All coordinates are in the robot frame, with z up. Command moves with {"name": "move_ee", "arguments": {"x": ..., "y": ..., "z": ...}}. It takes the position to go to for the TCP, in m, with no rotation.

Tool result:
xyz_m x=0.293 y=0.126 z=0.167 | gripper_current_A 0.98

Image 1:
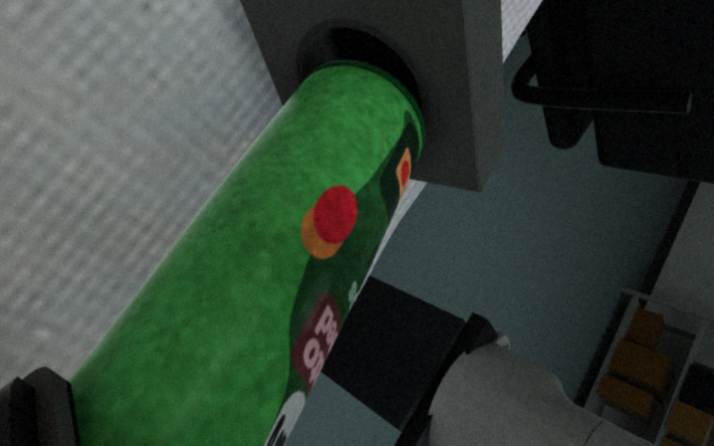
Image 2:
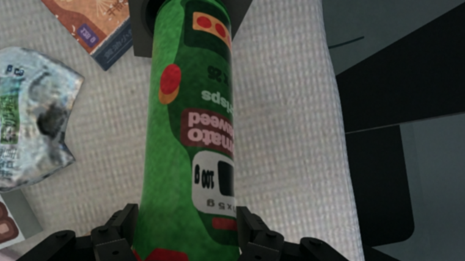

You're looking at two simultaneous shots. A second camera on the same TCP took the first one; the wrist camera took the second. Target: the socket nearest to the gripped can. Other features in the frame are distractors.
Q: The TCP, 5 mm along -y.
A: {"name": "move_ee", "arguments": {"x": 0.293, "y": 0.121, "z": 0.167}}
